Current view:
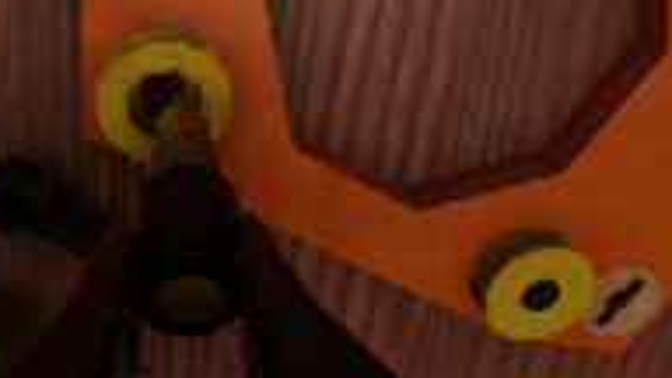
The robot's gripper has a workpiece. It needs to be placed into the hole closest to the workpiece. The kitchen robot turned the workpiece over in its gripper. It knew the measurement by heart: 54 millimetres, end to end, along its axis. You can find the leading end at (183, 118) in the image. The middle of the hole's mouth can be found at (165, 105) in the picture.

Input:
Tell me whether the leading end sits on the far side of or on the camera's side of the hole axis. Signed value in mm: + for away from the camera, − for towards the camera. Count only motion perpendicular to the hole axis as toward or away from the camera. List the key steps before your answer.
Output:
Leading end at (183, 118), hole at (165, 105)
Gap along the axis ≈ 12.7 mm
Pushed straight in, it lands at (177, 94)
Its miss has a component of 7.6 px towards the camera
Scale that way ≈ 3.59 px/mm
Offset = 7.6 / 3.59 = 2.1 mm
Answer: -2.1
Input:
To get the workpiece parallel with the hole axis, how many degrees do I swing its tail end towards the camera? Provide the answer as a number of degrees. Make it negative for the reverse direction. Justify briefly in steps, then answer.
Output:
If it were straight, the workpiece would be seen about 28° from end-on
It's seen about 39° from end-on
Its tail end leans 39 - 28 = 11° away from the camera, so its leading end points towards the camera
Answer: 11
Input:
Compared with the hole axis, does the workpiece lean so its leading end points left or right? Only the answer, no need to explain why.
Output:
Right
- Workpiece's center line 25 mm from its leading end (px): (185, 192)
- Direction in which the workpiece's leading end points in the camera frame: [-0.02, -0.58, 0.82]
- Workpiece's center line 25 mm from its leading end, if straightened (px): (196, 173)
